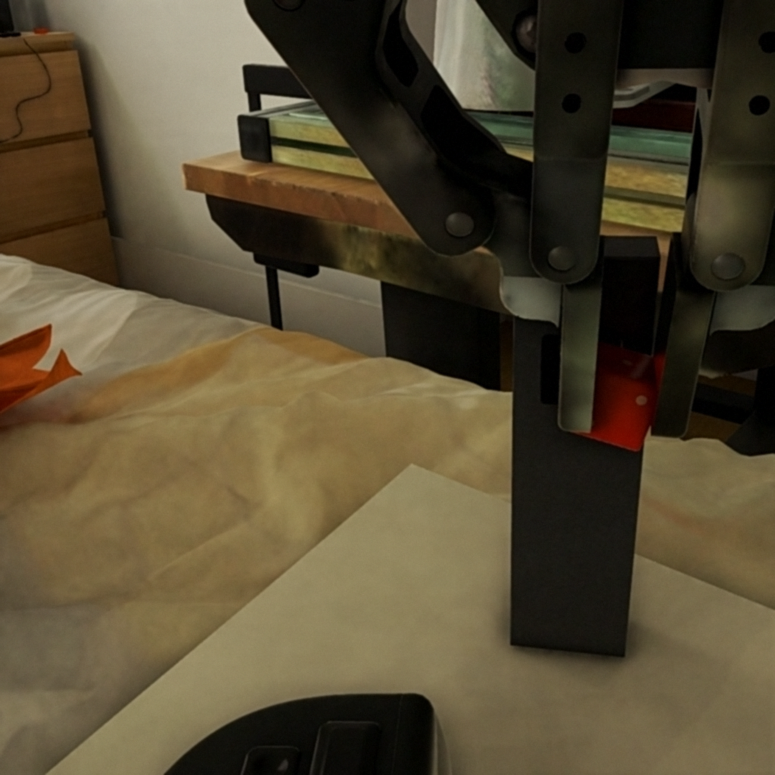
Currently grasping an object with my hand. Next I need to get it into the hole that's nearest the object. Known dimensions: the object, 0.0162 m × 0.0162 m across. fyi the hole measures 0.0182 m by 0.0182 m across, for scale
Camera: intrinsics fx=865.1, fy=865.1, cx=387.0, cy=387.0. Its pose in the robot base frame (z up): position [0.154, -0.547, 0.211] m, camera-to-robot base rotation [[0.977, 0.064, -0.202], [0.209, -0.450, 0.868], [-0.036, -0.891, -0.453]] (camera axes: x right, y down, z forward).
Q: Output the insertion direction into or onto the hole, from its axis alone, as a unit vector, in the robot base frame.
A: [0.00, 1.00, 0.00]

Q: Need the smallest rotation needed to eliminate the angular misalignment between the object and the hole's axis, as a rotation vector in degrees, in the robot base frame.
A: [1, 0, 1]

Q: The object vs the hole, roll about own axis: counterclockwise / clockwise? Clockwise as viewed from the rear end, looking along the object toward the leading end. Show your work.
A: Across its leading end, its midline runs from (580, 368) to (649, 388)
Matched to the hole, that would run from (578, 376) to (652, 380)
So it's rolled about 15° clockwise
Answer: clockwise

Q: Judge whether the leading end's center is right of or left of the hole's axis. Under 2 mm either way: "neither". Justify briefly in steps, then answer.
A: Leading end at (615, 378), hole at (580, 371)
Gap along the axis ≈ 4.2 mm
Pushed straight in, it lands at (614, 370)
Its miss has a component of 34.2 px right
Scale that way ≈ 4.46 px/mm
Offset = 34.2 / 4.46 = 7.7 mm
Answer: right

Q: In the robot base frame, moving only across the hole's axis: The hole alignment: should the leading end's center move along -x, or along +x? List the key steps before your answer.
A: Move right ≈ -7.7 mm, along [1.00, 0.00, 0.08]
Move farther from the camera ≈ 0.2 mm, along [0.08, 0.00, -1.00]
x: -7.7 × 1.0 + 0.2 × 0.08 = -7.7 mm
Answer: -x

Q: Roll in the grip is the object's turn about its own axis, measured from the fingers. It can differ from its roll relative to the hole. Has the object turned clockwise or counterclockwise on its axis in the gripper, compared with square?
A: clockwise

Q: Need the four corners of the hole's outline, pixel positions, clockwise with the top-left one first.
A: (541, 334), (623, 336), (618, 408), (539, 404)

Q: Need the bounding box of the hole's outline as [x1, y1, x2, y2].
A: [539, 334, 623, 408]

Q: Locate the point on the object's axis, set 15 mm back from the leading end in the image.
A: (614, 409)

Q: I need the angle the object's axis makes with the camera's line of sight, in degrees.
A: 26 deg

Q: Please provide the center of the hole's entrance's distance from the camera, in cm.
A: 20.5 cm

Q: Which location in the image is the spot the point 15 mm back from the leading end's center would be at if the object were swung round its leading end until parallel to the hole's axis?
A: (616, 409)
